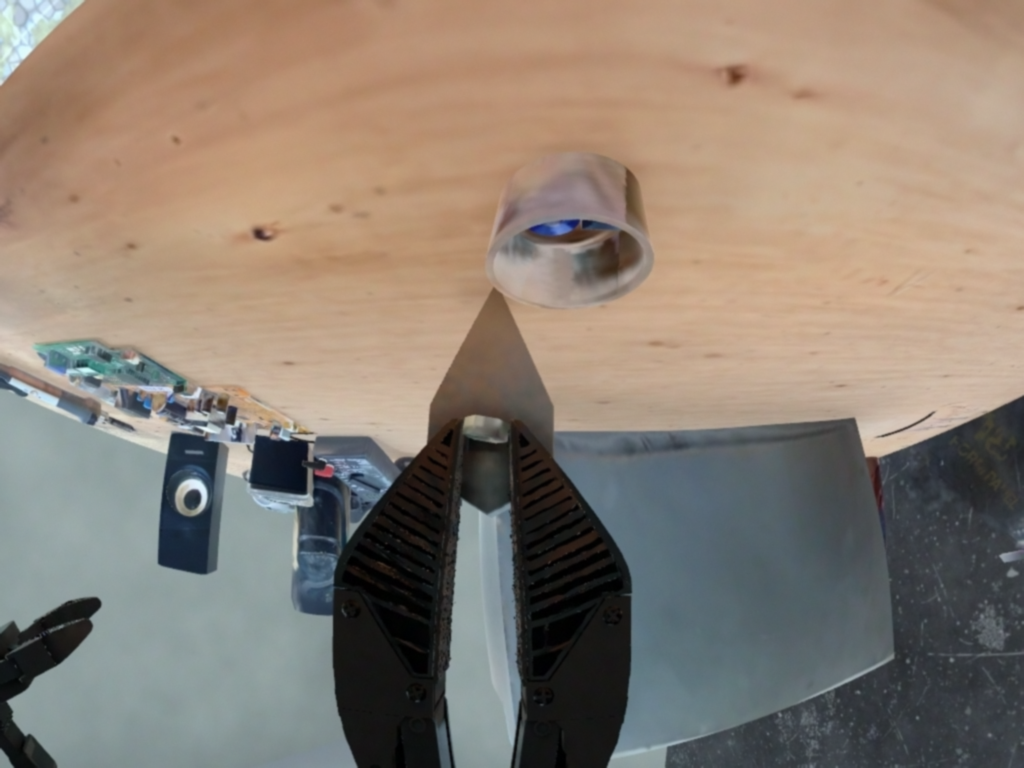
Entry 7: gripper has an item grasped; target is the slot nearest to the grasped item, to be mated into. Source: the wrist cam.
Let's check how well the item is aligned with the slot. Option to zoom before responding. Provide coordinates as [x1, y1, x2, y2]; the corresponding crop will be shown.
[420, 380, 520, 480]
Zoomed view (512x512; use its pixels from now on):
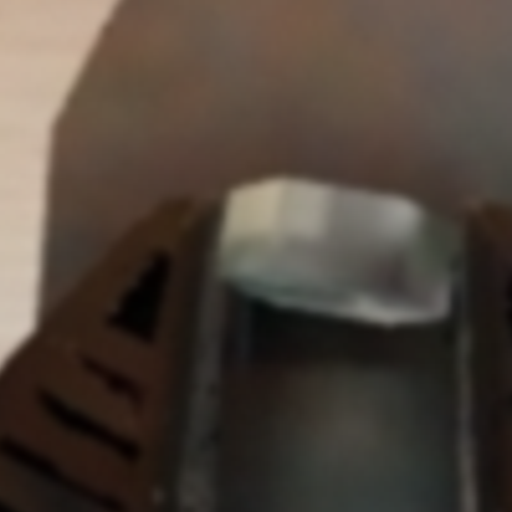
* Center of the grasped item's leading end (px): (340, 272)
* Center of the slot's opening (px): (356, 311)
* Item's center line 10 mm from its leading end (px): (336, 238)
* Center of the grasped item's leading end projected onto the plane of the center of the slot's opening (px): (352, 305)
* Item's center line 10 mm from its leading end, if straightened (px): (324, 227)
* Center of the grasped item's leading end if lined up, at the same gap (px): (345, 277)
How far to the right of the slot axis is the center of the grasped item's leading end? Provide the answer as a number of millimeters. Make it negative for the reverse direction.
0
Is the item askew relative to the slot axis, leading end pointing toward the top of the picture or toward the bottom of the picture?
Up
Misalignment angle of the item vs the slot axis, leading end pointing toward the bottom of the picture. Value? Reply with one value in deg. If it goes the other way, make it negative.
-3
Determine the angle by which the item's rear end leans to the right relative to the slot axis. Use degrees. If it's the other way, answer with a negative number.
4
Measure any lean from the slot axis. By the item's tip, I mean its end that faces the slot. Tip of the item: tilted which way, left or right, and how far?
4° to the left
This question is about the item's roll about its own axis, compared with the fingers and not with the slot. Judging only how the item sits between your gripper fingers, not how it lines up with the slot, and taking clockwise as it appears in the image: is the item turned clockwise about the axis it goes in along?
Yes
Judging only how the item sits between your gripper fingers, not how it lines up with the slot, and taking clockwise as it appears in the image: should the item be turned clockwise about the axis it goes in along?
No
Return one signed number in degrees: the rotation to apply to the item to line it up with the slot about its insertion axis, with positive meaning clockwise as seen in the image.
-8
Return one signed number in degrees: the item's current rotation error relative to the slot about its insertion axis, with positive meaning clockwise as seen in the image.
8
